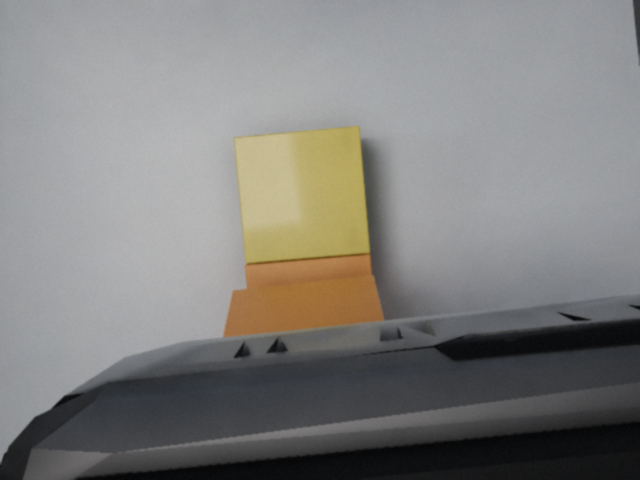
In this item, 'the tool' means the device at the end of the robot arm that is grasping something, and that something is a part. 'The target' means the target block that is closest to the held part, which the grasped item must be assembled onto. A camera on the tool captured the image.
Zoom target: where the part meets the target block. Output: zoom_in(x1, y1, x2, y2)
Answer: zoom_in(170, 130, 480, 440)
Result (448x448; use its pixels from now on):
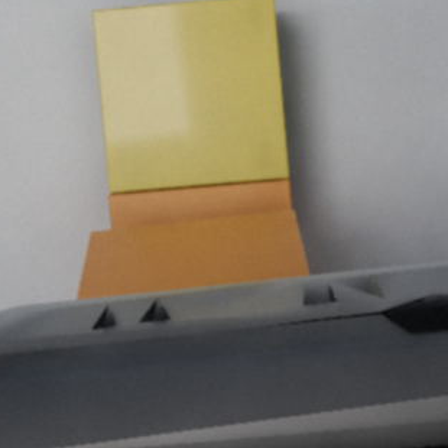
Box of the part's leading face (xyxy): [90, 208, 310, 407]
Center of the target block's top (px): [206, 277]
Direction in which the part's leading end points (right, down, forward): [-0.02, -0.33, 0.94]

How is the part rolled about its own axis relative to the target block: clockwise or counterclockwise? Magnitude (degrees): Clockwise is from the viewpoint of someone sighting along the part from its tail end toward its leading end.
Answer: 1° counterclockwise

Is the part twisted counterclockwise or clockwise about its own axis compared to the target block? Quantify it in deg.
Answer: 1° counterclockwise
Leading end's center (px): [203, 311]

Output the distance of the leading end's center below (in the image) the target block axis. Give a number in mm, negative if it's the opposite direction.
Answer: +3.1

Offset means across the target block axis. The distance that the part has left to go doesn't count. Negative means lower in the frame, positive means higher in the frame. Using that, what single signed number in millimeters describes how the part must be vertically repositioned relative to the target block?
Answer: +3.1 mm

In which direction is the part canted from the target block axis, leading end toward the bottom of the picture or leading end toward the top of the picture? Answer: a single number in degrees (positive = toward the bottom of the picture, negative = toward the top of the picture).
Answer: -16

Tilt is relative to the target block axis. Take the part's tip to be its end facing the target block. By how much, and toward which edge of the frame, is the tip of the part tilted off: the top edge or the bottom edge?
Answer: 16° toward the top edge

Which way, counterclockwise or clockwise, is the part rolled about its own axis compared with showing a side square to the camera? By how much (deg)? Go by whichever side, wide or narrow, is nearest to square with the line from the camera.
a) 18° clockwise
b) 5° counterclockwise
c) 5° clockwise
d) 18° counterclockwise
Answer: b
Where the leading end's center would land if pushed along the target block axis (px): [208, 292]

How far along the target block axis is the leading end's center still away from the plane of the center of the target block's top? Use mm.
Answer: Can't tell exactly from nearly end-on: roughly 10 to 35 mm. A side view would help.
